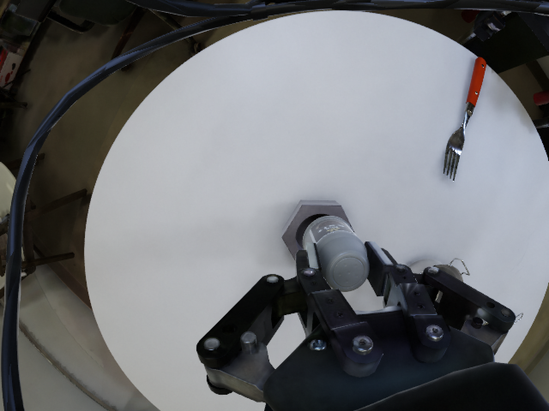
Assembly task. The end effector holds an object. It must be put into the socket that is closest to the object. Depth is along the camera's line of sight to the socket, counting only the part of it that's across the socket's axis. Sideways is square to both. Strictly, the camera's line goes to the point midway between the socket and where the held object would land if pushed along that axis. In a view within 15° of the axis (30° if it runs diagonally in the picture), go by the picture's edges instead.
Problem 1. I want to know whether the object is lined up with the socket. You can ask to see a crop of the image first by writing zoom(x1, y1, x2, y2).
zoom(240, 160, 390, 310)
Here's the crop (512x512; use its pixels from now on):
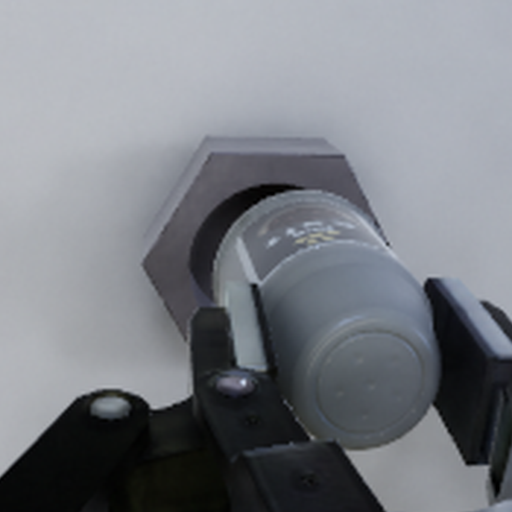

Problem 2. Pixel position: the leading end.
[301, 277]

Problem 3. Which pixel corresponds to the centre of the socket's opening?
[273, 266]

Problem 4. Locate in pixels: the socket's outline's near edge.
[236, 192]

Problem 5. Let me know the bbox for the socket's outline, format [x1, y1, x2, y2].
[188, 183, 355, 345]

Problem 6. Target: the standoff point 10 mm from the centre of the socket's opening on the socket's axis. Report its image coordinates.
[277, 277]

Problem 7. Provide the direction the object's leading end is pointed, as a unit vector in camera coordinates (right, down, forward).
[0.04, -0.12, 0.99]

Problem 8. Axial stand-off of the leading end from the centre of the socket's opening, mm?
Hard to tell from this far: probably 26 to 52 mm. A closer look would help.

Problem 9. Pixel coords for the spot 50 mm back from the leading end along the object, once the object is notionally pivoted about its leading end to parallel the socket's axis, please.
[341, 354]

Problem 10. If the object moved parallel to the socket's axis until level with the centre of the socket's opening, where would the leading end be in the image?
[282, 241]

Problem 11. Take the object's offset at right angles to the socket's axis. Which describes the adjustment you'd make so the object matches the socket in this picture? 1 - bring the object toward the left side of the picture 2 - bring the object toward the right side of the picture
1

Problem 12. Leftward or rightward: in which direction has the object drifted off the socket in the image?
Rightward

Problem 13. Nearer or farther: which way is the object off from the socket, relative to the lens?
Nearer

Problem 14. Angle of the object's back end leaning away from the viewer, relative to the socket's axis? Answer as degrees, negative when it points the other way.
-2

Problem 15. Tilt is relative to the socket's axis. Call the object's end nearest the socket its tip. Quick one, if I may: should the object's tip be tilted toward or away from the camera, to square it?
Toward
